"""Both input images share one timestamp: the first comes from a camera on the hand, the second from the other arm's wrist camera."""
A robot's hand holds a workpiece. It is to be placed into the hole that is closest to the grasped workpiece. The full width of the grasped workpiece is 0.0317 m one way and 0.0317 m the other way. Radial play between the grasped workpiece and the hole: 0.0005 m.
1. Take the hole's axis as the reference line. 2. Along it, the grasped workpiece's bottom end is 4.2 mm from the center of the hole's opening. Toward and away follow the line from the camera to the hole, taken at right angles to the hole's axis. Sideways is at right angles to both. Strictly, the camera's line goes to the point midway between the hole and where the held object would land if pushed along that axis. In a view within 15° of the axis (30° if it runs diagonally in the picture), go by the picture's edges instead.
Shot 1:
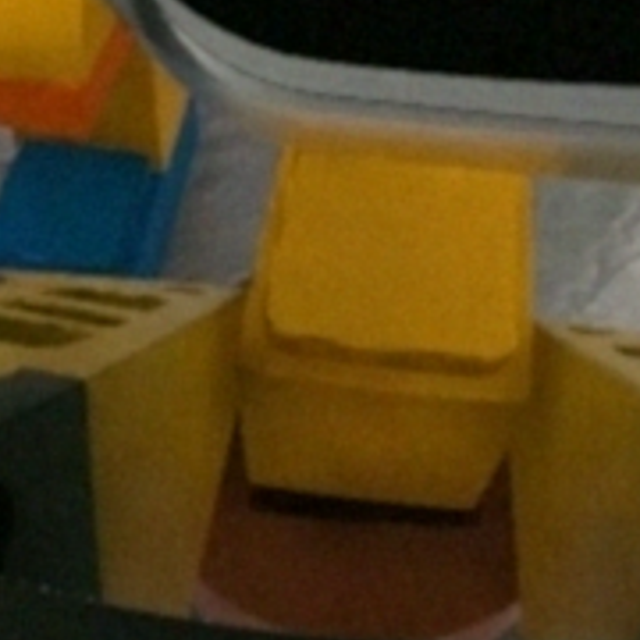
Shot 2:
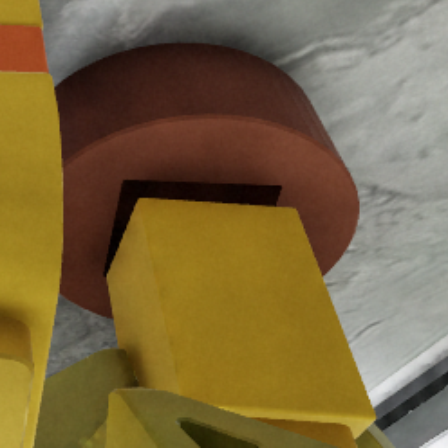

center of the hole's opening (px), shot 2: (188, 233)
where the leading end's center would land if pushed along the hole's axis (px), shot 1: (371, 414)
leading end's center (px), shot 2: (195, 244)
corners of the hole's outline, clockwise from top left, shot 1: (273, 330), (473, 345), (479, 526), (248, 511)
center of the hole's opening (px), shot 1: (369, 425)
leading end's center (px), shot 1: (373, 400)
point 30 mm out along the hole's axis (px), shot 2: (229, 369)
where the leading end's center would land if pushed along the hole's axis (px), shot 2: (190, 227)
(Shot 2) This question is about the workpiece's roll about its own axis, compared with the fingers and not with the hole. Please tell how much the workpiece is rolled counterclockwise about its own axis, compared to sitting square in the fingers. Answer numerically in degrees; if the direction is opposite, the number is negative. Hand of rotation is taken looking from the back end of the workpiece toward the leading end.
-1.5
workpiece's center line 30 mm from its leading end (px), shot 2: (236, 395)
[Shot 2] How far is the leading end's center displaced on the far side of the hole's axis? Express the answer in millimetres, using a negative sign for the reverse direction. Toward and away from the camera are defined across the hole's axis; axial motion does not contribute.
-2
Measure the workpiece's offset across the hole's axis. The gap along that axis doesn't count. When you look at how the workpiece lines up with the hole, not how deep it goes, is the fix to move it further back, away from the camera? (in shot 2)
Yes
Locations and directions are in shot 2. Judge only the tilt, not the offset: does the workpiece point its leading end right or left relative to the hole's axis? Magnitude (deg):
right, 2.2°
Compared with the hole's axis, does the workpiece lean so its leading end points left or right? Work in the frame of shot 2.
right
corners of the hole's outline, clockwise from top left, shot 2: (122, 179), (282, 185), (247, 283), (102, 276)
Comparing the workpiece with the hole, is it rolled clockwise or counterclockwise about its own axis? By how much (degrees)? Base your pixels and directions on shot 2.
clockwise, 3.3°
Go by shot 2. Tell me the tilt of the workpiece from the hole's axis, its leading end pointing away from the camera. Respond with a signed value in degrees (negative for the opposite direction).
-6.6
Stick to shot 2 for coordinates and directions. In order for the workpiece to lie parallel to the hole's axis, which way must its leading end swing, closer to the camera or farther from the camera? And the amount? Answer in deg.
farther, 6.6°
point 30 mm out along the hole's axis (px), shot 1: (384, 310)
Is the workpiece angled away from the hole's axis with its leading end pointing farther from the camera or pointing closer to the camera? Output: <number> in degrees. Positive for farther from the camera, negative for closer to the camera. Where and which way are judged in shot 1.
6.9
